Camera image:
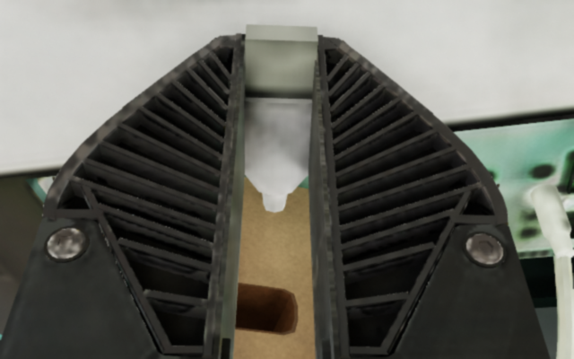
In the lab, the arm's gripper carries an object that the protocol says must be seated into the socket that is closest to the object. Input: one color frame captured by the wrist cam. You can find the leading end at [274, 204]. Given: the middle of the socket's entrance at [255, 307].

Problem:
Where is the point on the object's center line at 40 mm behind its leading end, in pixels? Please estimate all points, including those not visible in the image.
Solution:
[281, 48]
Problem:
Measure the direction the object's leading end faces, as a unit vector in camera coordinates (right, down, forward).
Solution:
[-0.04, 0.69, 0.72]
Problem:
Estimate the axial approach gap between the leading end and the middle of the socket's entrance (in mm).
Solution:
24.0 mm
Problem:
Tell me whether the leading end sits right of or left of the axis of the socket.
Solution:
left
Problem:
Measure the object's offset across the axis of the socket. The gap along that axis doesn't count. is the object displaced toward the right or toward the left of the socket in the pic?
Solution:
toward the left
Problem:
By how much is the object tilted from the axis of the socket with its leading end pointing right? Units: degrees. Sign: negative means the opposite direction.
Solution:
11.8
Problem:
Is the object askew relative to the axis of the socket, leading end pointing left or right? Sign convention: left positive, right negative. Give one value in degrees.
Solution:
-11.8
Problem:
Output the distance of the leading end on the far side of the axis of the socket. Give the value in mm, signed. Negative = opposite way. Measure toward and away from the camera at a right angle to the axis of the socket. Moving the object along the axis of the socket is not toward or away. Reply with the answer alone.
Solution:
10.8
